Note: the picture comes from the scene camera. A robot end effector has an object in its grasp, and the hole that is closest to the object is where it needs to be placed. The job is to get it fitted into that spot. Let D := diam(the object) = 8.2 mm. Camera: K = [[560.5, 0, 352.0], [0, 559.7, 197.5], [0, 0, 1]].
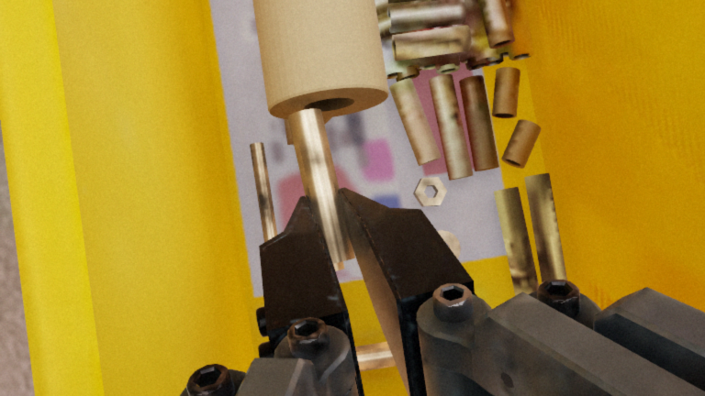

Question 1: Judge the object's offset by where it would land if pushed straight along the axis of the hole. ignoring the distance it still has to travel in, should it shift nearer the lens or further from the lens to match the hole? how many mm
further from the lens, 4.6 mm

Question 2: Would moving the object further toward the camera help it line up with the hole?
No

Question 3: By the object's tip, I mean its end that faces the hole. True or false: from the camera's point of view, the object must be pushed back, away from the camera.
True

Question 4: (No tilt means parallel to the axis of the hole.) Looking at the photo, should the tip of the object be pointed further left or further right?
It should be pointed further right.

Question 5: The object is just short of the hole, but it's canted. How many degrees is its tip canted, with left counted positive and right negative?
+5°

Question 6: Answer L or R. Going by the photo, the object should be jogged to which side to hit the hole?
R

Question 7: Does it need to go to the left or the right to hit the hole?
right

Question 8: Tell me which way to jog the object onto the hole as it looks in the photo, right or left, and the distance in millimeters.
Right, 6.4 millimeters
